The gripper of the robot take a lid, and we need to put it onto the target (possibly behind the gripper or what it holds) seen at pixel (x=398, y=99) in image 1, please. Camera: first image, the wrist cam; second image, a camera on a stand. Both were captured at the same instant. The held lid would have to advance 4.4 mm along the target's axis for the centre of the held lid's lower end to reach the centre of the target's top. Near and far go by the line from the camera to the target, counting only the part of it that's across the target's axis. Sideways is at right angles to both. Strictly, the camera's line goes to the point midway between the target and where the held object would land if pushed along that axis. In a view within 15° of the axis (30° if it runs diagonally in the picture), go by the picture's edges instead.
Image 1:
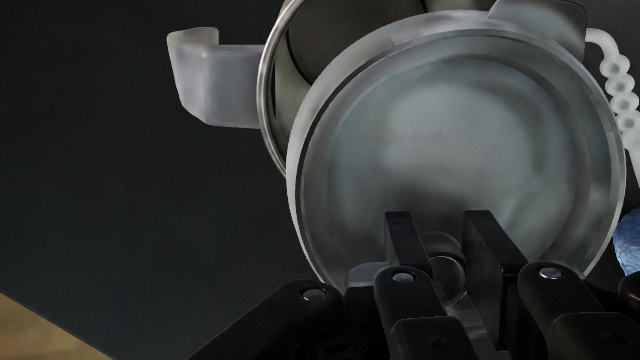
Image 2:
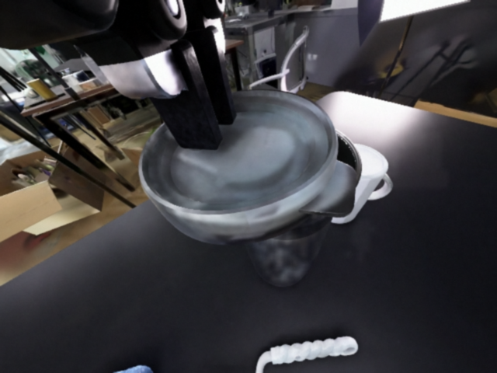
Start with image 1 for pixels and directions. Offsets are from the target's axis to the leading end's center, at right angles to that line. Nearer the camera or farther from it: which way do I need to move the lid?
Nearer the camera.

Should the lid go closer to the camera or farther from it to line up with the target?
Closer

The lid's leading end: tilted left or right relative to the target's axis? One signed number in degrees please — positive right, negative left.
-1

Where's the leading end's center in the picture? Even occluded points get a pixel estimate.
[444, 172]

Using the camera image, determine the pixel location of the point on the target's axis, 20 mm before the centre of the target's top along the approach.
[406, 113]

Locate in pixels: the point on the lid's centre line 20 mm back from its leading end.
[459, 195]

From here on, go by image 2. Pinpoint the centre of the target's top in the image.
[282, 154]

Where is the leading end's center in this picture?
[241, 161]

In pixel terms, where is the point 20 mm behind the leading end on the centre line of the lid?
[233, 130]

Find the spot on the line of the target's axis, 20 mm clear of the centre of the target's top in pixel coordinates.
[284, 123]

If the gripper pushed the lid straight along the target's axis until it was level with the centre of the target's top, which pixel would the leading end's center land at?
[242, 167]

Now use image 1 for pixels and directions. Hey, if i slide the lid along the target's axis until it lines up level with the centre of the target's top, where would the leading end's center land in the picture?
[441, 168]

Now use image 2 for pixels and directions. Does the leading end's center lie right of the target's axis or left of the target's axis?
left
